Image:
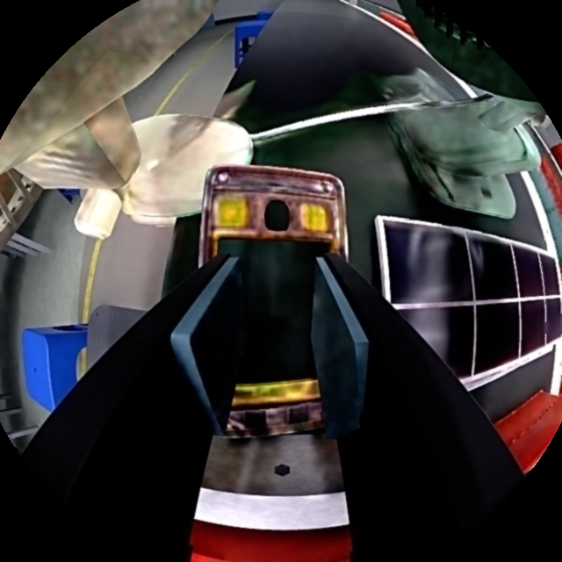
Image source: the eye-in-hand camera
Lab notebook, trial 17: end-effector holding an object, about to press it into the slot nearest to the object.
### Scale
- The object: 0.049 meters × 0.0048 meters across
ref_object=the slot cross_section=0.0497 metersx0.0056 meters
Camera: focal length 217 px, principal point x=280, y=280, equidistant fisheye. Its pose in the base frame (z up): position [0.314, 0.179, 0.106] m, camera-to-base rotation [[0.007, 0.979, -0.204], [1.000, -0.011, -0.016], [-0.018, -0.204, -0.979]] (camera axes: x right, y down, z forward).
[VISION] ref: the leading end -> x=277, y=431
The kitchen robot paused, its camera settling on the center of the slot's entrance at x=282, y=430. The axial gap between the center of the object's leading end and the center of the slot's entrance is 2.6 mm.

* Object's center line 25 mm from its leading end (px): x=277, y=374
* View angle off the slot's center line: 44 degrees
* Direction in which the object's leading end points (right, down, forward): [0.00, 1.00, -0.01]
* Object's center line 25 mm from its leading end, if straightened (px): x=276, y=378
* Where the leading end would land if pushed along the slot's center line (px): x=278, y=435

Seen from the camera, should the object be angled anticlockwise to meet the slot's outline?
No

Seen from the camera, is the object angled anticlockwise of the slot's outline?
Yes

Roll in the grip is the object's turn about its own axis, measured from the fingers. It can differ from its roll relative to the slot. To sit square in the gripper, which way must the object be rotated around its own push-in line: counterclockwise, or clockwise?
It must be rotated clockwise, by 13 degrees.

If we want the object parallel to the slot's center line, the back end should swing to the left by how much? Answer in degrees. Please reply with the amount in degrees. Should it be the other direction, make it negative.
1

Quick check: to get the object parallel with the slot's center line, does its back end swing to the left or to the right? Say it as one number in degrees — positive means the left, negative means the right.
1

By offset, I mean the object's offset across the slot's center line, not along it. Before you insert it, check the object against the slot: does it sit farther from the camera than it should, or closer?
Closer

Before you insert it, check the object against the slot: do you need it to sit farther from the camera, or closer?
Farther

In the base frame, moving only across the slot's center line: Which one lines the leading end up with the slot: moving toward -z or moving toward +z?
-z

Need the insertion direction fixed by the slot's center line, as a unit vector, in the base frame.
[0.95, 0.00, -0.31]

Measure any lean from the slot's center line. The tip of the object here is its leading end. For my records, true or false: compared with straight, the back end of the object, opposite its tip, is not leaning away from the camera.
False

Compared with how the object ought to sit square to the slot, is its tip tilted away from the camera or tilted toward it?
Toward it

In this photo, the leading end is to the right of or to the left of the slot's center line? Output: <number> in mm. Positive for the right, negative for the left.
-1.9

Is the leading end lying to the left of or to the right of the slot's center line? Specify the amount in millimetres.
1.9 mm left

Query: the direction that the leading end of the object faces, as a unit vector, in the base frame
[0.98, -0.01, -0.19]
